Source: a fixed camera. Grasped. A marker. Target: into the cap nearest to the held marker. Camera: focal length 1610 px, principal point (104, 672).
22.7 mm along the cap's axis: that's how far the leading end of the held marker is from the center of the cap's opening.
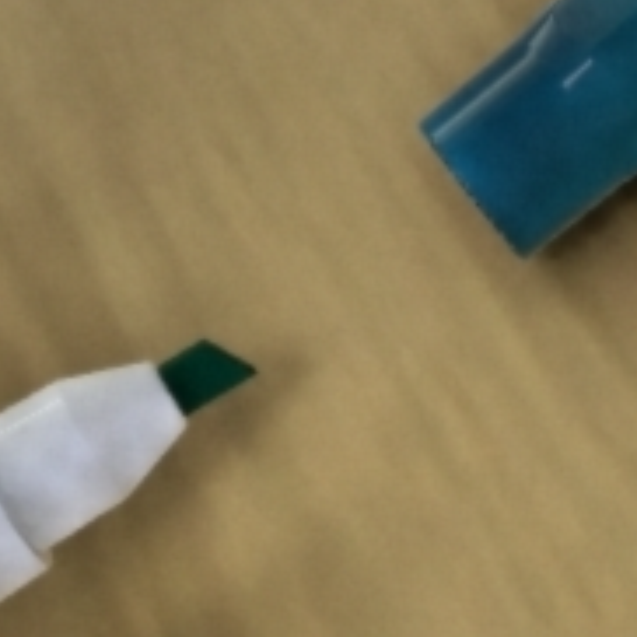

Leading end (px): (248, 356)
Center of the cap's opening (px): (469, 194)
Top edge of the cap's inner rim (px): (421, 132)
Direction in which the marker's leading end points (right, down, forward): [0.85, -0.49, -0.17]
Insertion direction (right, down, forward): [0.75, -0.58, -0.33]
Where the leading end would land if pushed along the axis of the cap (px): (459, 180)
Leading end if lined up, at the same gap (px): (259, 368)
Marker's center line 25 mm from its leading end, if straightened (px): (40, 530)
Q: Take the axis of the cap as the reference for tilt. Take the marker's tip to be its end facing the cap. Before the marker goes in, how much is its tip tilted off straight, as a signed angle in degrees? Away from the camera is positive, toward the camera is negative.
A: +8°
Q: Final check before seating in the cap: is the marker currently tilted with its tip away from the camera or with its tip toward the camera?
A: It is tilted with its tip 8° away from the camera.
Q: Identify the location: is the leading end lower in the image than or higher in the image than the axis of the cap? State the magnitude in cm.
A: Higher, 0.14 cm
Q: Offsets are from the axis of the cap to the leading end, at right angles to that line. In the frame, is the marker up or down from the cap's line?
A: It's up from the line in the frame.
